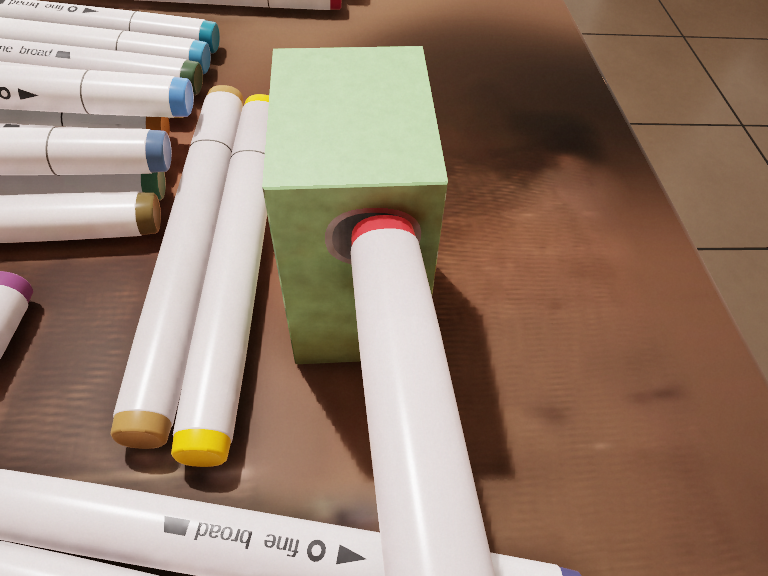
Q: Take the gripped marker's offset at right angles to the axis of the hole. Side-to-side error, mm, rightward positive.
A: 2 mm
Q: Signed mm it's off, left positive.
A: -2 mm
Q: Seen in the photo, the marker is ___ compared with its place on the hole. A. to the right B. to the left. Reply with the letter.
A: A
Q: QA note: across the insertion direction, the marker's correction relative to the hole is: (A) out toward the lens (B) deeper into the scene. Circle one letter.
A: B
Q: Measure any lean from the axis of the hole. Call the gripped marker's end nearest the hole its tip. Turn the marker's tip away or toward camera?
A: toward
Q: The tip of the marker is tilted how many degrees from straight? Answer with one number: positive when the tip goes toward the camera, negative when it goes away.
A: -4°
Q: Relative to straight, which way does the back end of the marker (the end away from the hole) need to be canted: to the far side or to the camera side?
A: Far side
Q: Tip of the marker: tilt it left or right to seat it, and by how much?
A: Right by 3°
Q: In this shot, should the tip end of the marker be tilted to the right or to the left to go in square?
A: It should be tilted to the right.
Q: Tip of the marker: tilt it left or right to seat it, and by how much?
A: Right by 3°
